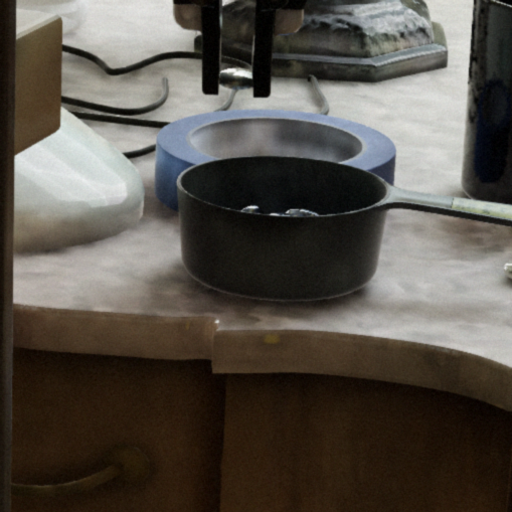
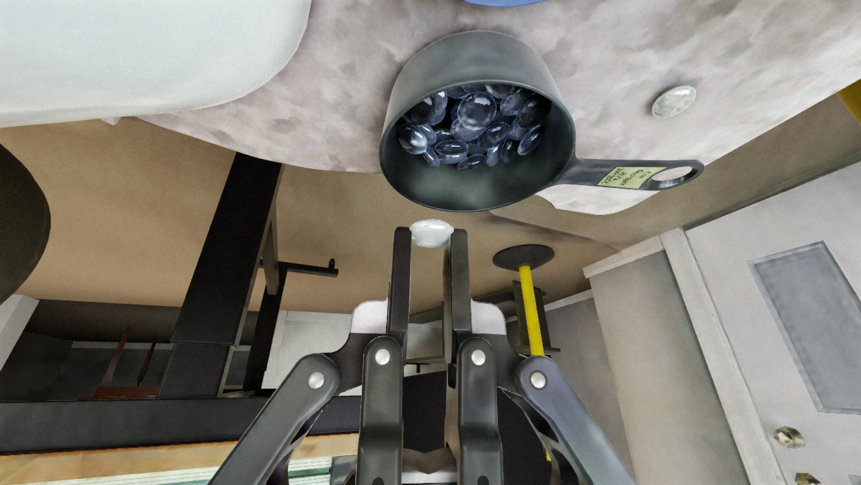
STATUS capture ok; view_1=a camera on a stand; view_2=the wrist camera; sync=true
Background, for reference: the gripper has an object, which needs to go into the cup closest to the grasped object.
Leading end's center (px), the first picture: (237,88)
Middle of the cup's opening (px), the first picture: (284,185)
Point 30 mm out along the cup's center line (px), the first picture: (288,114)
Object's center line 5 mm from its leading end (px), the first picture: (237,76)
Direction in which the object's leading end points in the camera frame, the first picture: [-0.07, 0.95, 0.32]
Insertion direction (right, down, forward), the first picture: [-0.08, 0.95, 0.32]
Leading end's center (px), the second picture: (431,224)
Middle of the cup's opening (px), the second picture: (473,164)
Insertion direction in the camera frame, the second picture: [-0.01, -0.90, 0.43]
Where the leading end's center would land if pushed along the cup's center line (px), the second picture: (429,148)
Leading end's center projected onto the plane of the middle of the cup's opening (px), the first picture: (233,176)
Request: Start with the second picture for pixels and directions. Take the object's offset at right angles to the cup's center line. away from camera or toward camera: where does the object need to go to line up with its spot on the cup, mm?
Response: away from camera, 12.5 mm
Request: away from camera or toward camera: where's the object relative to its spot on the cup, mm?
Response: toward camera, 12.5 mm
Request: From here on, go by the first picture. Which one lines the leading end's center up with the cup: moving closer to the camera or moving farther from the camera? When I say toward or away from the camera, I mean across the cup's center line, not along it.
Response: Closer
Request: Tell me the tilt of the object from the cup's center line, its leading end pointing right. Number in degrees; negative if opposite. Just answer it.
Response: +0.7
